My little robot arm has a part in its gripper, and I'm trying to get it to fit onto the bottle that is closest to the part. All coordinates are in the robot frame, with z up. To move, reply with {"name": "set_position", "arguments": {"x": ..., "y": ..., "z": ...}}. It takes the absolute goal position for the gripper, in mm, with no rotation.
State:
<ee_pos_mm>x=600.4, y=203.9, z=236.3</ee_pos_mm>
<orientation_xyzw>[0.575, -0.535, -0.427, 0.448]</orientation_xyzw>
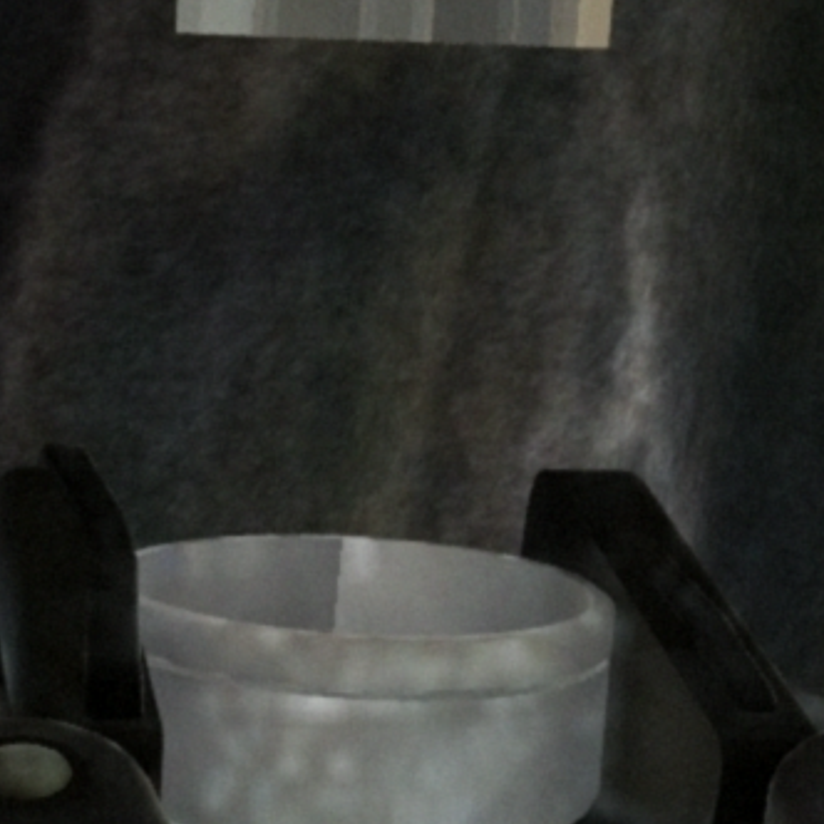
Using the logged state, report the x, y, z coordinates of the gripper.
x=600.4, y=203.9, z=236.3
